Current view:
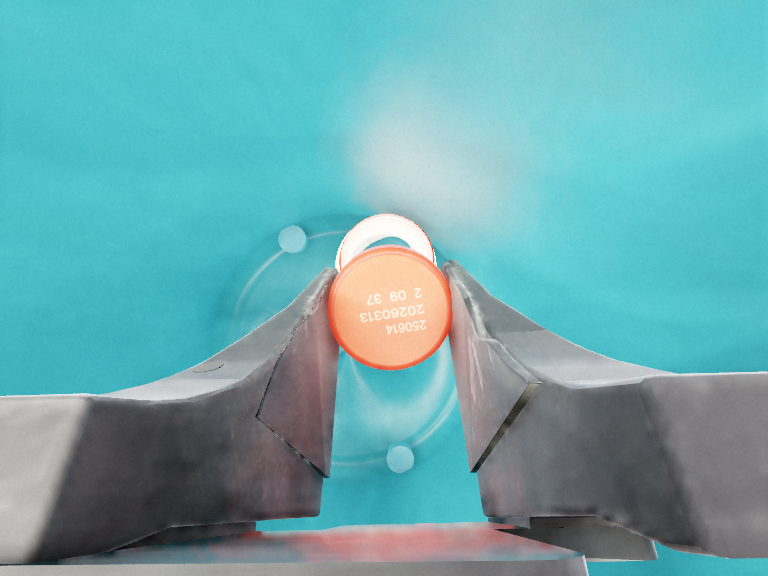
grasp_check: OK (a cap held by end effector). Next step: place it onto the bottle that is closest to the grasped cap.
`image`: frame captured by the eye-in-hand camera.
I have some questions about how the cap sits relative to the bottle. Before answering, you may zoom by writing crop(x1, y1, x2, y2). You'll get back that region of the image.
crop(250, 200, 510, 460)
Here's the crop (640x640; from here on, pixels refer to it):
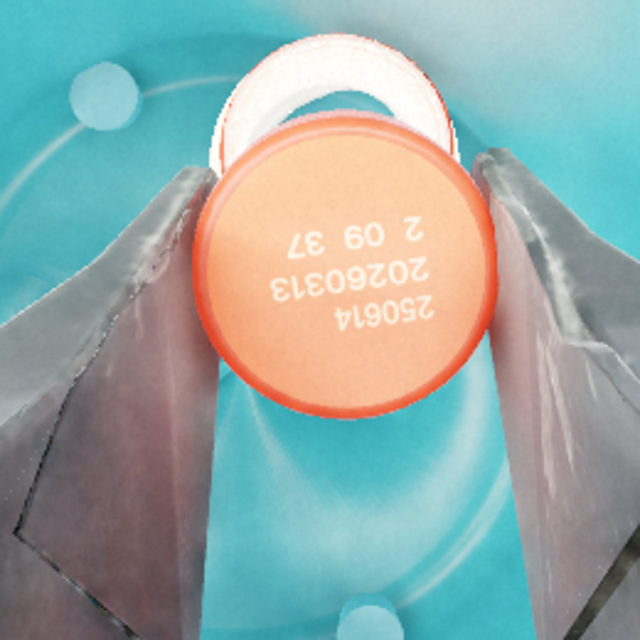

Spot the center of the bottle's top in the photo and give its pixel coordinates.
(336, 147)

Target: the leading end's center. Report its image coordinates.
(344, 255)

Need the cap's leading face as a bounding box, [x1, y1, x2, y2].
[200, 110, 489, 394]

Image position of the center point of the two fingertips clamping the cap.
(342, 146)

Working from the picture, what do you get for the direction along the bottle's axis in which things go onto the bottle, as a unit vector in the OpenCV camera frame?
[0.00, -0.01, 1.00]

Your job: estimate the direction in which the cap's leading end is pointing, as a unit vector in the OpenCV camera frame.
[0.00, -0.16, 0.99]

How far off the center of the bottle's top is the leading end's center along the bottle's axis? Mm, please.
Can't tell exactly from nearly end-on: probably 9 to 26 mm. A side view would help.

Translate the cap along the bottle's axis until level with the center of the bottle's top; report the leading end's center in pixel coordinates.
(342, 249)

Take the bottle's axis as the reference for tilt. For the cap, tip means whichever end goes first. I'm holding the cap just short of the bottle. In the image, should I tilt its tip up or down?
Down

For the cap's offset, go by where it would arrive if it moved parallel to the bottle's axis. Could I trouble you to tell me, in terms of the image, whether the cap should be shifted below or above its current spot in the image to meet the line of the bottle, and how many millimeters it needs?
Above, 16 mm

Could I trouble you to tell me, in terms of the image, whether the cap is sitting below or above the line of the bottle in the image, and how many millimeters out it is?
Below, 16 mm

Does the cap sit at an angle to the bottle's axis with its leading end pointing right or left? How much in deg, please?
0°
